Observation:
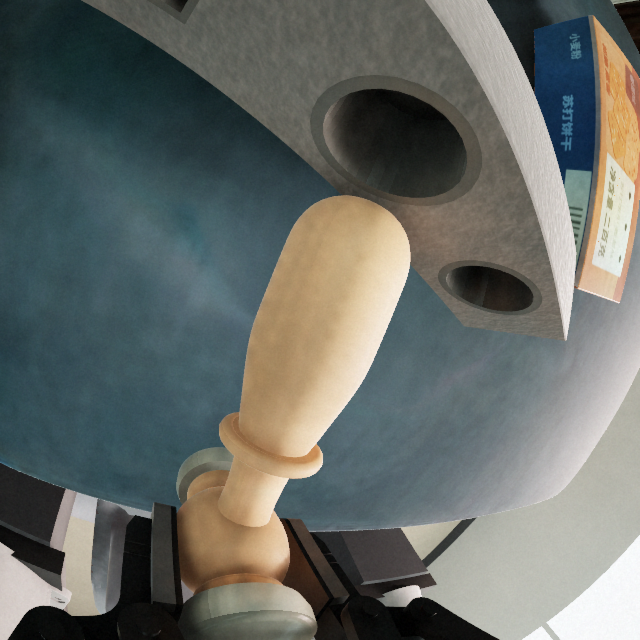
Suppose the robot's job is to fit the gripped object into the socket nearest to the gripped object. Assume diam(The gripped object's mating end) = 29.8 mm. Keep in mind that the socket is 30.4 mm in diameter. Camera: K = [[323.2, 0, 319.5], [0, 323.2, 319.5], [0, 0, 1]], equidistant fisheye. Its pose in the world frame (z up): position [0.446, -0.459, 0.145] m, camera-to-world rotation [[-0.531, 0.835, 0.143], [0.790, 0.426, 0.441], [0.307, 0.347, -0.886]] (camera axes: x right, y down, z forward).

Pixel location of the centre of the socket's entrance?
(392, 150)
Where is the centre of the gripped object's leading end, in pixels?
(368, 206)
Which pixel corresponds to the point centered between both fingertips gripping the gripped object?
(225, 544)
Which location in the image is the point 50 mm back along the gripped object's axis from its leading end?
(291, 393)
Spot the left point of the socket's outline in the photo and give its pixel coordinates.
(323, 123)
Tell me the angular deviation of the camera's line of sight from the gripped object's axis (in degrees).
69.7°
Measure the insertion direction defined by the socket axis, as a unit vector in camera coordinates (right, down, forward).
[0.38, -0.90, 0.19]
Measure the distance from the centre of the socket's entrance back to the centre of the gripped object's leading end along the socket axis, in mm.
3 mm
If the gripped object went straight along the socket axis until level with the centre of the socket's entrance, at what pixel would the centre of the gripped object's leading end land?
(372, 195)
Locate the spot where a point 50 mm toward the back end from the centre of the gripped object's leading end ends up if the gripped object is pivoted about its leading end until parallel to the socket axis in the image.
(285, 400)
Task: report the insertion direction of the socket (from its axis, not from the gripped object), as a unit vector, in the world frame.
[-0.93, 0.00, -0.36]
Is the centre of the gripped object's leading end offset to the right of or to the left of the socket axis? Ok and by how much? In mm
0 mm
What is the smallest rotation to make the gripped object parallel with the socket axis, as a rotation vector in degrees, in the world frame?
[2, -11, -6]
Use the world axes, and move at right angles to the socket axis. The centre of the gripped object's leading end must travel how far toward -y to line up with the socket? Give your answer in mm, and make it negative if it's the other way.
8
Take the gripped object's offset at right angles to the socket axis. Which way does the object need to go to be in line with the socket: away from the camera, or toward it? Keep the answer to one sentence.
It needs to go toward the camera.
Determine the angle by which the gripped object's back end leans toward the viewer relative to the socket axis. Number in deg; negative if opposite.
-12.4
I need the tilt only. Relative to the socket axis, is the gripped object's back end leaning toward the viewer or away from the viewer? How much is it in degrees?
Away, 12.4°
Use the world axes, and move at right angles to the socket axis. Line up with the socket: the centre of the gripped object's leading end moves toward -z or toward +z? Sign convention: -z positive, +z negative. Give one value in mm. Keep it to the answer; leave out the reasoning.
-16
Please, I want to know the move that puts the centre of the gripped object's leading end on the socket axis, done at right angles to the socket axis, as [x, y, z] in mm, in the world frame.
[-6.0, -8.4, 15.6]
